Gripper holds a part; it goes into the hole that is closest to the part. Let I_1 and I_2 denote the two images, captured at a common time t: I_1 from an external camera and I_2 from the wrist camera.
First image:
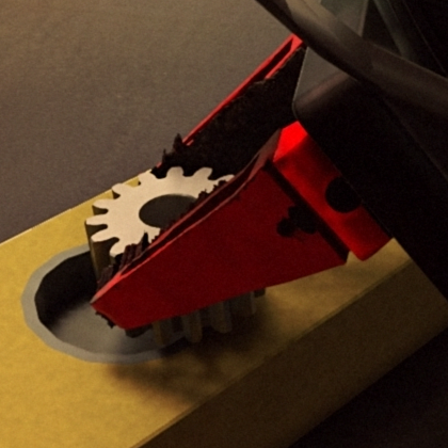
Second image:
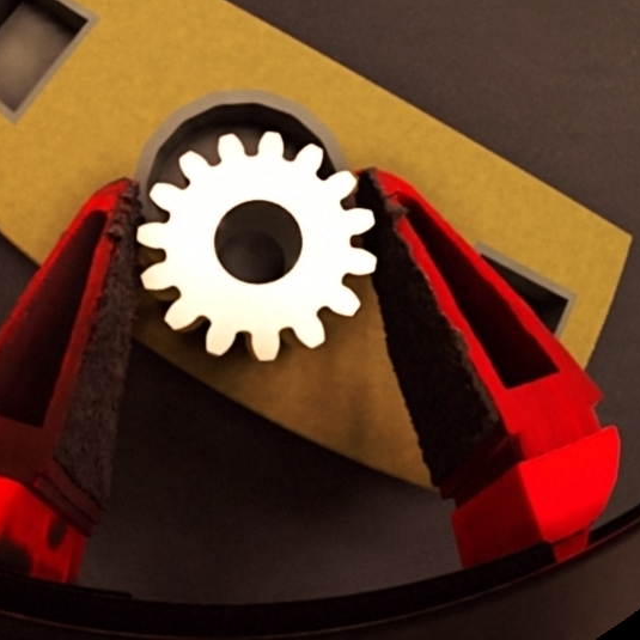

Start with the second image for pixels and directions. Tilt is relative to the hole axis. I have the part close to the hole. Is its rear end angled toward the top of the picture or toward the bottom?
Top
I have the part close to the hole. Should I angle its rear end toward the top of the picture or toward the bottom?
Bottom
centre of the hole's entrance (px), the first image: x=121, y=297
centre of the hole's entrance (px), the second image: x=243, y=194
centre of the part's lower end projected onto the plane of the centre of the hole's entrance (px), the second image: x=250, y=263
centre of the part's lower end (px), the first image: x=183, y=292
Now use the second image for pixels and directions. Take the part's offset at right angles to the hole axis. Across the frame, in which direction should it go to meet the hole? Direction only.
left
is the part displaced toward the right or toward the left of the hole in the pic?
toward the right
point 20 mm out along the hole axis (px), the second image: x=247, y=179
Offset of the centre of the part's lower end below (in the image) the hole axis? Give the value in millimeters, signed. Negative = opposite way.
+16.2
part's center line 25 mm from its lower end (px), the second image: x=258, y=241
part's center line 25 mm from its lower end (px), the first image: x=170, y=211
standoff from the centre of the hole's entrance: 3.4 mm
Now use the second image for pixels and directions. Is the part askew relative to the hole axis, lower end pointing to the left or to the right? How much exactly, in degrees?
0 degrees
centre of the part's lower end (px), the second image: x=250, y=263
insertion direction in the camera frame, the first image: [0.01, 0.79, 0.61]
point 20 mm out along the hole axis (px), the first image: x=119, y=234
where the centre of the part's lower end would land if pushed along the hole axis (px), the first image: x=183, y=303
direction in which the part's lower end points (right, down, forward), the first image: [0.16, 0.81, 0.57]
